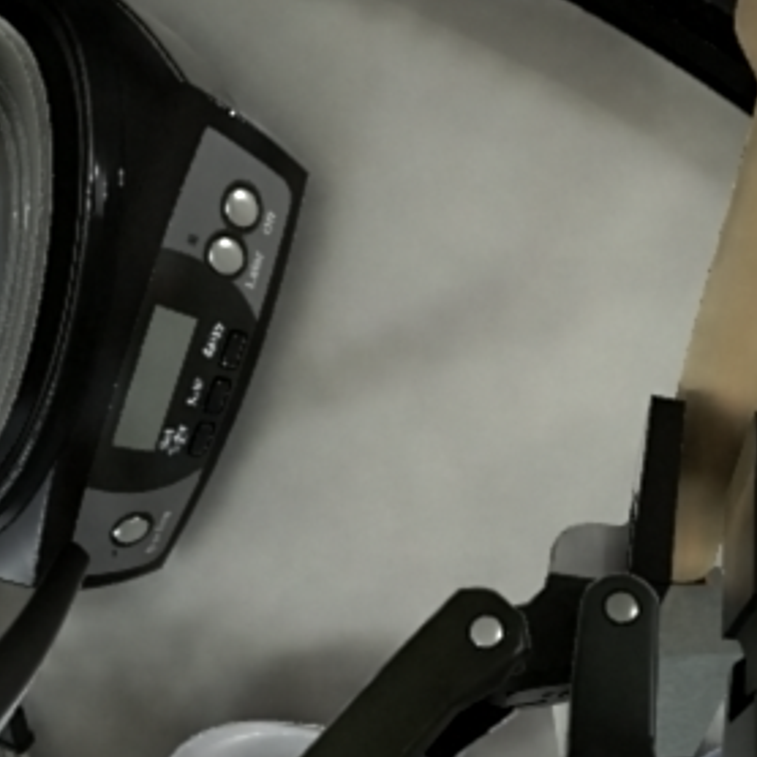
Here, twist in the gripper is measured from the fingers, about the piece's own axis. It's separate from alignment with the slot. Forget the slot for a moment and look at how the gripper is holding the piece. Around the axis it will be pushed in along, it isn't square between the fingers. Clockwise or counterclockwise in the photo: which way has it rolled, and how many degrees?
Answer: clockwise, 8.8 degrees
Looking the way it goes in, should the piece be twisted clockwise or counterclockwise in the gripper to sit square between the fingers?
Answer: It should be twisted counterclockwise in the gripper.
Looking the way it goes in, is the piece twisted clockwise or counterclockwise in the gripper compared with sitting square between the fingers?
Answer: It's twisted clockwise in the gripper.
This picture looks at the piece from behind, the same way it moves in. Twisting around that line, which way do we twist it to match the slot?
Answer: Counterclockwise.
